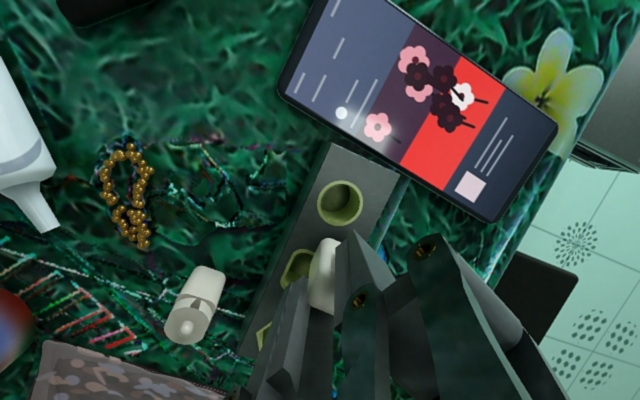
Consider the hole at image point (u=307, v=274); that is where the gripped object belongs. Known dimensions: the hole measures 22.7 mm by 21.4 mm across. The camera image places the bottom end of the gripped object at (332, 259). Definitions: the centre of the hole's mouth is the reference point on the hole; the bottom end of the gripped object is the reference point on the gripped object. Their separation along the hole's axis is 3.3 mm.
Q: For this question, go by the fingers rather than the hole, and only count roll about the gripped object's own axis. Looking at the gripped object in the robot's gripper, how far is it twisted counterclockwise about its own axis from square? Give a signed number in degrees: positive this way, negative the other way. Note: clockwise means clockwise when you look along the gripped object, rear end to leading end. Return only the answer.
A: 22.5
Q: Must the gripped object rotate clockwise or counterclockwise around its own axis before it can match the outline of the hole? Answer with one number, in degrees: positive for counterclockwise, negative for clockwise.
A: -0.8
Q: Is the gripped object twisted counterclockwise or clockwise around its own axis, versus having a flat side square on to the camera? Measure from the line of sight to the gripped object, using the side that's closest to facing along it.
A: Clockwise
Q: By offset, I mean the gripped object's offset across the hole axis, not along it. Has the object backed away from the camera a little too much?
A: No
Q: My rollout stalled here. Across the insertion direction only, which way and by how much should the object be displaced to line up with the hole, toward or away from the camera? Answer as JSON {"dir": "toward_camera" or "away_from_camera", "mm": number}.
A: {"dir": "away_from_camera", "mm": 5.5}
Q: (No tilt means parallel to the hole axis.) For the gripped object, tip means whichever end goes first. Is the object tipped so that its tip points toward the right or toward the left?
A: Its tip points toward the right.
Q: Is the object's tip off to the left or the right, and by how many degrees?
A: The right, 8.8°
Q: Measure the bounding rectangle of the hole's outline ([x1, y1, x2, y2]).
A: [284, 252, 329, 294]
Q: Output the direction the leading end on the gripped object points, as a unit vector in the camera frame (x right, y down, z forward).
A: [0.01, -0.25, 0.97]
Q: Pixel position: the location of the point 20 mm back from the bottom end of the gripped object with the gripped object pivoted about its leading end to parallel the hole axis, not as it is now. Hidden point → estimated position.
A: (340, 277)
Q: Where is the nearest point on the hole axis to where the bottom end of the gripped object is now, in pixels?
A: (307, 276)
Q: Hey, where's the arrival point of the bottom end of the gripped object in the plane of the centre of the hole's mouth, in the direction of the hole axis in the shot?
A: (331, 256)
